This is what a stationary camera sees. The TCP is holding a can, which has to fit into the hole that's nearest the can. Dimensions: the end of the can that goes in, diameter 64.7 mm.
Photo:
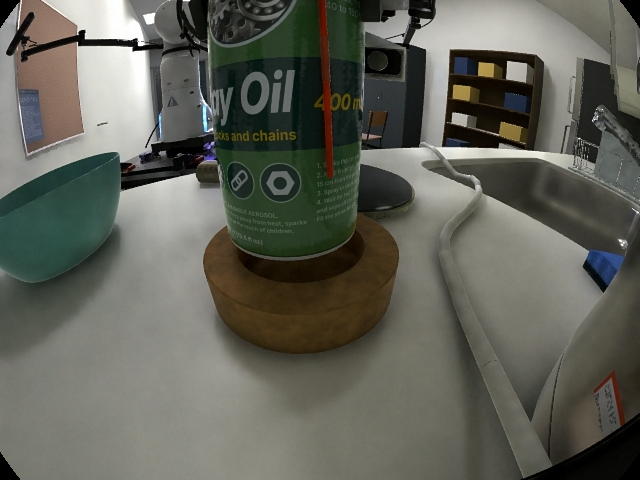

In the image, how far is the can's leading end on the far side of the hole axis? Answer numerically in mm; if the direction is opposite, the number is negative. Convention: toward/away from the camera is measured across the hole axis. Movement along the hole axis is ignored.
3.9
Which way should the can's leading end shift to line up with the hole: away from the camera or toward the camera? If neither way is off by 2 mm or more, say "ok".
toward
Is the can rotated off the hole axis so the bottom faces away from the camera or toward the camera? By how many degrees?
away, 1 deg
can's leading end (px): (292, 225)
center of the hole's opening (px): (300, 241)
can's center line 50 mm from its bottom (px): (287, 126)
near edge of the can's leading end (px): (292, 262)
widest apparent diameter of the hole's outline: 128 px
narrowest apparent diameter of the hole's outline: 68 px
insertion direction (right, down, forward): [0.00, 0.86, 0.51]
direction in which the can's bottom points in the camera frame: [0.00, 0.85, 0.53]
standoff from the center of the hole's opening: 7.6 mm
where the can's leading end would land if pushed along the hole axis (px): (292, 238)
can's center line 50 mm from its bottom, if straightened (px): (287, 126)
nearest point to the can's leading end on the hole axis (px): (299, 228)
